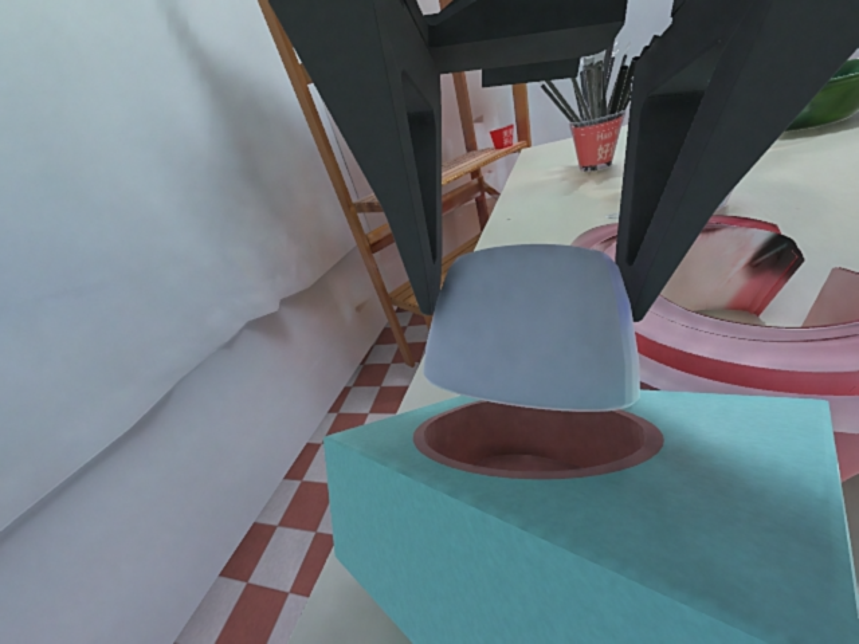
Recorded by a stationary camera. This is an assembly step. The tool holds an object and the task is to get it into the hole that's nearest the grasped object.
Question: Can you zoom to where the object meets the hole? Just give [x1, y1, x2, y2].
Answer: [280, 130, 710, 560]
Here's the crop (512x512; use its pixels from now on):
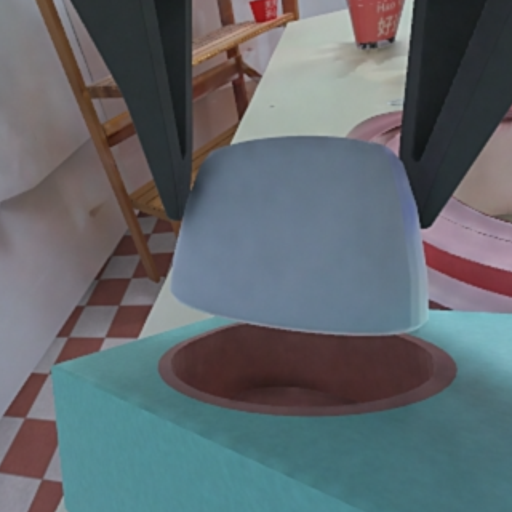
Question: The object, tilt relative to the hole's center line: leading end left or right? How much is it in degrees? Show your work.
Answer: Leading end at [284, 302]
30 mm back along its center line: [290, 191]
If it were straight, that would be at [271, 191]
The difference has a component of 19.6 px right
At about 3.82 px/mm, that's 19.6 / 3.82 = 5.1 mm
Its tail end leans asin(5.1 / 30) = 10° that way, so its leading end points left
=> 10° left
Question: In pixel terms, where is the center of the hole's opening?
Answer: [288, 349]
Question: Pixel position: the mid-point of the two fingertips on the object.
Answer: [290, 218]
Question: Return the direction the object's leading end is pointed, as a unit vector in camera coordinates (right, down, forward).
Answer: [-0.06, 1.00, -0.01]
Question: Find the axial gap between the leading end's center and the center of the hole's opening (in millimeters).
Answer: 12.7
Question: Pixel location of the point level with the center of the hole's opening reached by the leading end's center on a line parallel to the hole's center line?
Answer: [290, 349]
